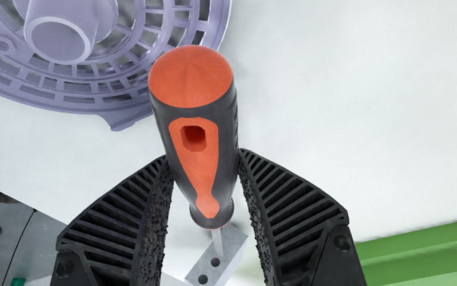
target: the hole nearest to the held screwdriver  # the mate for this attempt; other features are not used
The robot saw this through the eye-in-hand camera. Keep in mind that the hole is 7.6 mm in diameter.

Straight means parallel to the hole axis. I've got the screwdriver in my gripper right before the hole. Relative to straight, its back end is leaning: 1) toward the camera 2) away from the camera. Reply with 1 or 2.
1
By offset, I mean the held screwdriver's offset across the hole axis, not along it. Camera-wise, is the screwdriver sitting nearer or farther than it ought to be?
farther
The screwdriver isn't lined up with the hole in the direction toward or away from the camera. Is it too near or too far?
Too far
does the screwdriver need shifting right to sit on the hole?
no
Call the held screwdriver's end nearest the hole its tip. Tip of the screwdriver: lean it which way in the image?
Left
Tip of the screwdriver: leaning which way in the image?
Right
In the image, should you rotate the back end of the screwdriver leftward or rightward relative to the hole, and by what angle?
Rightward, 5°
